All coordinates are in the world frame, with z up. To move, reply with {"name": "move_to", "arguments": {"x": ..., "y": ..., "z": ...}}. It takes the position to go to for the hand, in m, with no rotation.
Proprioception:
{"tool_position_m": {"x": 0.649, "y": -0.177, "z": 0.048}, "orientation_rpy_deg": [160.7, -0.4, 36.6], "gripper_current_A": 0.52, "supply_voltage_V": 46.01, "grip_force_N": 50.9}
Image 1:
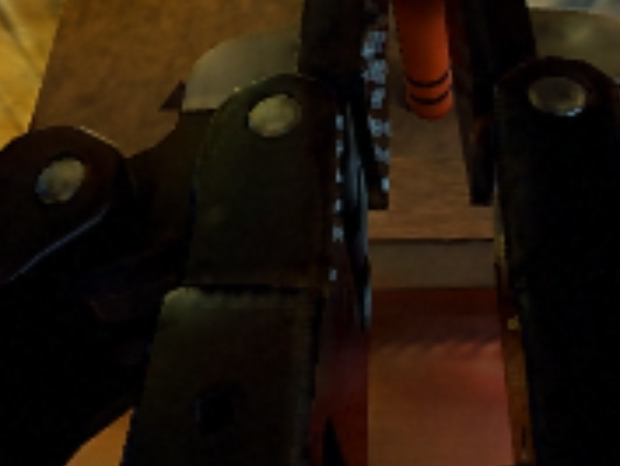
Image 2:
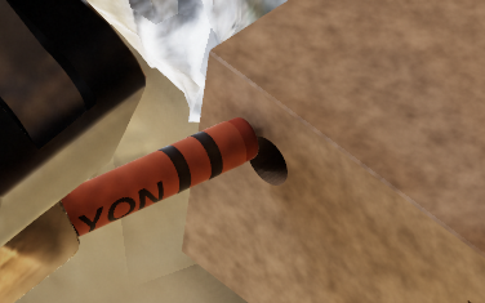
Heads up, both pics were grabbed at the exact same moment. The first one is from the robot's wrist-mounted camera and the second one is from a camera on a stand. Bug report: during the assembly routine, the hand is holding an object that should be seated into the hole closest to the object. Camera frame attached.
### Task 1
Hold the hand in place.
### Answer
{"name": "move_to", "arguments": {"x": 0.649, "y": -0.177, "z": 0.048}}
